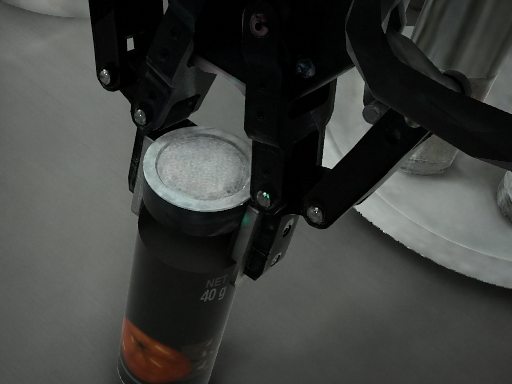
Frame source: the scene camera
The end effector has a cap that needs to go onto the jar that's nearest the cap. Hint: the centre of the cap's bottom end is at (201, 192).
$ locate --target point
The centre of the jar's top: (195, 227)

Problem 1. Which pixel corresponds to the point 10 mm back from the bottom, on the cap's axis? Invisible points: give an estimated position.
(203, 171)
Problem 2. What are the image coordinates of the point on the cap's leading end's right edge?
(258, 201)
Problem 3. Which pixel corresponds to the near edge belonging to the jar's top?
(185, 271)
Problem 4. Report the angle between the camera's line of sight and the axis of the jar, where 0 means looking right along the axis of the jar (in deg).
43°
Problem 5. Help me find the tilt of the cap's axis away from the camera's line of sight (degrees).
44°
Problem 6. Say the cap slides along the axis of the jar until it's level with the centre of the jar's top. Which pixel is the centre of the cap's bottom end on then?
(196, 214)
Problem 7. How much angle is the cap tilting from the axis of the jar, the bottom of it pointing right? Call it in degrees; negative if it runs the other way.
5
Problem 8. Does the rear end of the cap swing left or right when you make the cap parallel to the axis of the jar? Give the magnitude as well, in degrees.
Right, 5°
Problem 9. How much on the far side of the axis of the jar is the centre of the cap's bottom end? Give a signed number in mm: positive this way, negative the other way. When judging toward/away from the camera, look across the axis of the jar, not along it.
6
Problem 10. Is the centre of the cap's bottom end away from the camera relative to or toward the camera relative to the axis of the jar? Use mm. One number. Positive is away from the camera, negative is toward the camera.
6
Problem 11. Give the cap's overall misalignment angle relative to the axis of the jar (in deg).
5°
